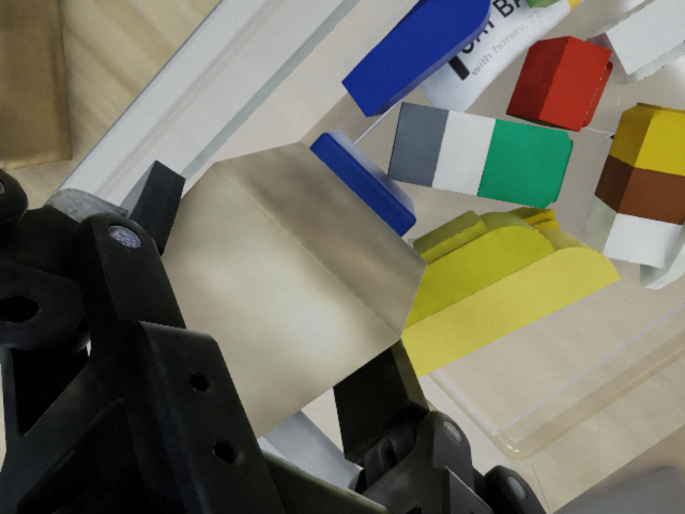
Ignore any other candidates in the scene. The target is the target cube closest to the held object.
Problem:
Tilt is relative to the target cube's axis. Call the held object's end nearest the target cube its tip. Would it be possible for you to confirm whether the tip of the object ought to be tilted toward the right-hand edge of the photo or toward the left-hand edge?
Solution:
It ought to be tilted toward the left-hand edge.
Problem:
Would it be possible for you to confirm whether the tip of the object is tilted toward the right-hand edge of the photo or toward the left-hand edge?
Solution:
It is tilted toward the right-hand edge.
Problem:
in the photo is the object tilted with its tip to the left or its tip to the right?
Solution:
right
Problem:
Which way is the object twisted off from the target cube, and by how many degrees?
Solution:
Clockwise, 4°
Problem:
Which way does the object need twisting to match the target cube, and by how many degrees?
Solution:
Counterclockwise, 4°
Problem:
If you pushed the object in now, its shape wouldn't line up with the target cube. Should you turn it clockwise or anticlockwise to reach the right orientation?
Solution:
Turn it anticlockwise.
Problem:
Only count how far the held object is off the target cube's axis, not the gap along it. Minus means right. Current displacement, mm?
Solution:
2.0 mm
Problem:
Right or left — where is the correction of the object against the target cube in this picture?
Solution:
Right
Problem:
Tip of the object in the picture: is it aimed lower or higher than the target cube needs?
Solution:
higher
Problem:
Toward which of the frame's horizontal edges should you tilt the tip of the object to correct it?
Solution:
Toward the bottom edge
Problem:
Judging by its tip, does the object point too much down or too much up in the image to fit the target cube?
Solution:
up
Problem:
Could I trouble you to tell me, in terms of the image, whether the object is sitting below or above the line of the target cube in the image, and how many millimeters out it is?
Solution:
Below, 1.3 mm
